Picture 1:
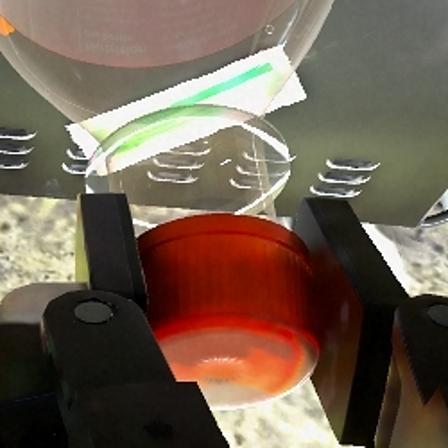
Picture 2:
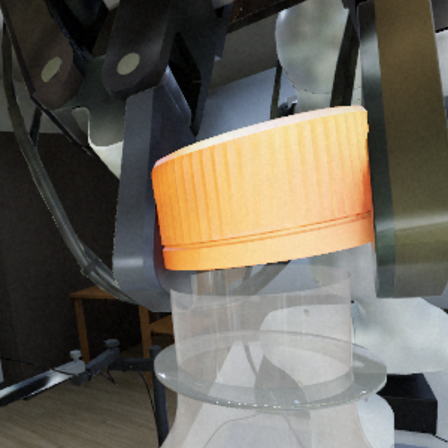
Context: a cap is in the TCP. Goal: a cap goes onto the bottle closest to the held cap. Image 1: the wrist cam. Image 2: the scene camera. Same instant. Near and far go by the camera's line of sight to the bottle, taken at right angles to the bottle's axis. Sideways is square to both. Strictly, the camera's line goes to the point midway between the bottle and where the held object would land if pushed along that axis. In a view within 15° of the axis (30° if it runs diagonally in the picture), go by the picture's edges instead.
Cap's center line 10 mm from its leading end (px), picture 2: [254, 185]
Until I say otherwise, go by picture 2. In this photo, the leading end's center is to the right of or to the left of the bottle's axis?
Right
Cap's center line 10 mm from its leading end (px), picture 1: [216, 328]
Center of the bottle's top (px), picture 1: [187, 181]
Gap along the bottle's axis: 17.5 mm
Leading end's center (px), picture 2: [262, 249]
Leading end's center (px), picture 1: [212, 270]
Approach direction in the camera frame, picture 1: [-0.06, -0.83, 0.55]
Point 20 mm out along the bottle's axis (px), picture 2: [249, 235]
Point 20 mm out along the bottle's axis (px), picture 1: [203, 285]
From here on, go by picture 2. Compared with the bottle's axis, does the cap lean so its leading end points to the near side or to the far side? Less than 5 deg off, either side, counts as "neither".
neither
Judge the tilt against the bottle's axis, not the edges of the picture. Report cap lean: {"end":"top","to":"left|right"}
{"end":"top","to":"left"}
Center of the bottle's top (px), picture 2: [256, 356]
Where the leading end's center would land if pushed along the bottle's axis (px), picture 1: [198, 180]
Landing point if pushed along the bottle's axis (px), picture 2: [268, 356]
